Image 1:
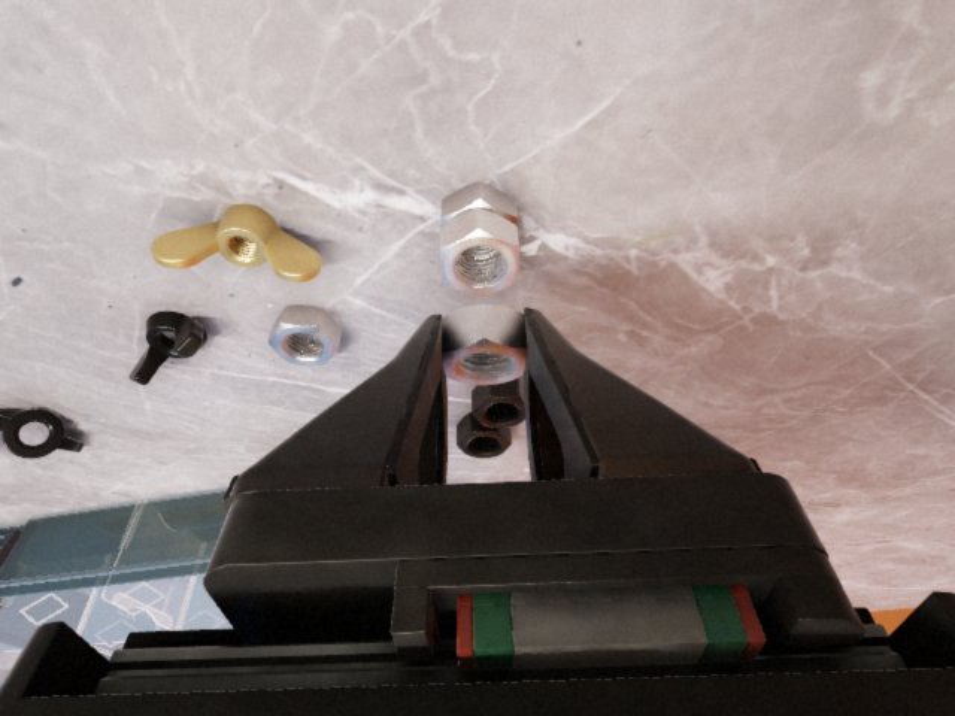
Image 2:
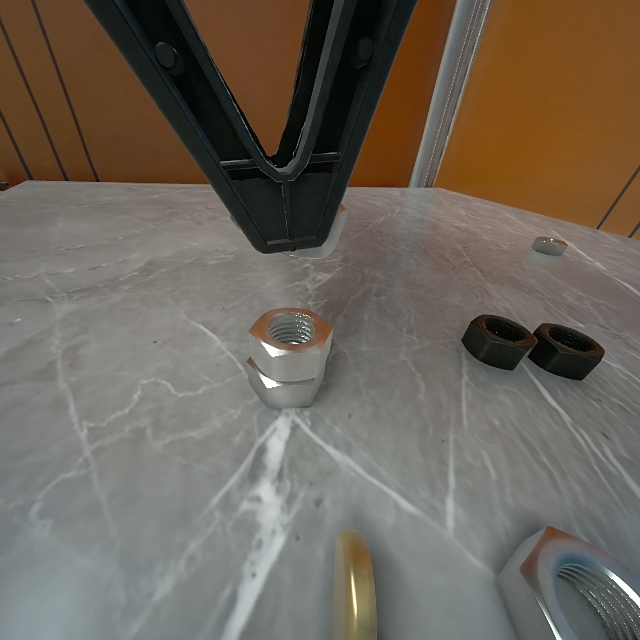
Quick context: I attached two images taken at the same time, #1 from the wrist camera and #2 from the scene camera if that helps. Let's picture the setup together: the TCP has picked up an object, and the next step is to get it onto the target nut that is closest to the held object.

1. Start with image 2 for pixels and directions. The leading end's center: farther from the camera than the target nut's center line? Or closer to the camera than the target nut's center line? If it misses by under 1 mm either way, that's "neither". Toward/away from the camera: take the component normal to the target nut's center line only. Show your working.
Image 2: leading end at [284, 238], target nut at [291, 326]
Image 1: leading end at [483, 327], target nut at [479, 267]
Let g be the gap along the axis, d the offset away from image 2's camera, and s the offset to the right in image 2
s ≈ -2.6 mm
In image 2 it looks 21.9 mm out along the axis: 0.8 g + 0.6 d + 0.01 s = 21.9
In image 1 it looks 0.6 mm across the axis (right is positive): 0.99 d - 0.11 s = 0.6
Solving: g = 27.2 mm, d = 0.3 mm
Final answer: neither
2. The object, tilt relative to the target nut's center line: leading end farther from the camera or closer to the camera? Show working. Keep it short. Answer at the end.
Leading end at [284, 238]
10 mm back along its center line: [296, 197]
If it were straight, that would be at [285, 195]
The difference has a component of 0.3 px farther from the camera
At about 0.85 px/mm, that's 0.3 / 0.85 = 0.4 mm
Its rear end leans asin(0.4 / 10) = 2° that way, so its leading end points closer to the camera
Final answer: Closer
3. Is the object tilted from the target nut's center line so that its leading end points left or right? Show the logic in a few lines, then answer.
Leading end at [284, 238]
10 mm back along its center line: [296, 197]
If it were straight, that would be at [285, 195]
The difference has a component of 10.7 px right
At about 4.39 px/mm, that's 10.7 / 4.39 = 2.4 mm
Its rear end leans asin(2.4 / 10) = 14° that way, so its leading end points left
Final answer: Left
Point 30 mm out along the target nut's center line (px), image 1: [482, 341]
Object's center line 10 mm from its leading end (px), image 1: [485, 361]
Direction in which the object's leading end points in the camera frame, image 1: [-0.03, -0.89, 0.45]
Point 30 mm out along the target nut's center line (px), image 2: [295, 228]
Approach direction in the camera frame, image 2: [-0.09, 0.82, 0.57]
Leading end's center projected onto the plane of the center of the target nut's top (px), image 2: [283, 325]
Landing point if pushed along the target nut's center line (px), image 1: [481, 260]
